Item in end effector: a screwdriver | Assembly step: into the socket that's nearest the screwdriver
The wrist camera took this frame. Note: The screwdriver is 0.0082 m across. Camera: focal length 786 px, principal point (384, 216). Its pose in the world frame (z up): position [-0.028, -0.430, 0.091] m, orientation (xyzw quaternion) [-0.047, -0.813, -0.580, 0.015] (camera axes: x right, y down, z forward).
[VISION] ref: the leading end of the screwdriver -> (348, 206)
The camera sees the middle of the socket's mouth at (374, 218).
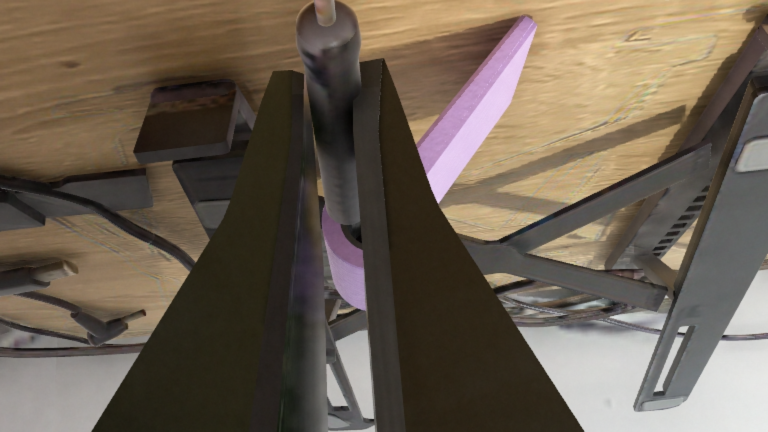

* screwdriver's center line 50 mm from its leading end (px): (331, 56)
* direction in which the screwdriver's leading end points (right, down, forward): [0.00, 0.37, 0.93]
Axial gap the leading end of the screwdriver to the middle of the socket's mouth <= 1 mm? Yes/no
no
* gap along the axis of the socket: 18.2 mm
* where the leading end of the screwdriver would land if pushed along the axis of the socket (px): (351, 236)
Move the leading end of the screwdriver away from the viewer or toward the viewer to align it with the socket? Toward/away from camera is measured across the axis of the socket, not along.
away
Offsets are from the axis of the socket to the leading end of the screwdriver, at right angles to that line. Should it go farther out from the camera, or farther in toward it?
Farther out from the camera, 3.5 mm.
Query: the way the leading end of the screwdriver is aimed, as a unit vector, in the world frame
[0.06, 1.00, 0.05]
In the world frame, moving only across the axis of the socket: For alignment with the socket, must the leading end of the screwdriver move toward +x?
no
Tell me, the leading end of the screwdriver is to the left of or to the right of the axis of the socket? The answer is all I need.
left
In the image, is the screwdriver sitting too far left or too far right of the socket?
Left
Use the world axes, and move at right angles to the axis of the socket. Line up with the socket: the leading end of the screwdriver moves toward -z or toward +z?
-z
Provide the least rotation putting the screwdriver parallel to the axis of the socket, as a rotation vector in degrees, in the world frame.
[-3, 0, 0]
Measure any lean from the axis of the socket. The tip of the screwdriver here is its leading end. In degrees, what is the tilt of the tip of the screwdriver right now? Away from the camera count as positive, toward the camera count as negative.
-3°
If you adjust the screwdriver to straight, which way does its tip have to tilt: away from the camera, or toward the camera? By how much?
Away from the camera, 3 degrees
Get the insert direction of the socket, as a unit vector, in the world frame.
[0.07, 1.00, 0.00]
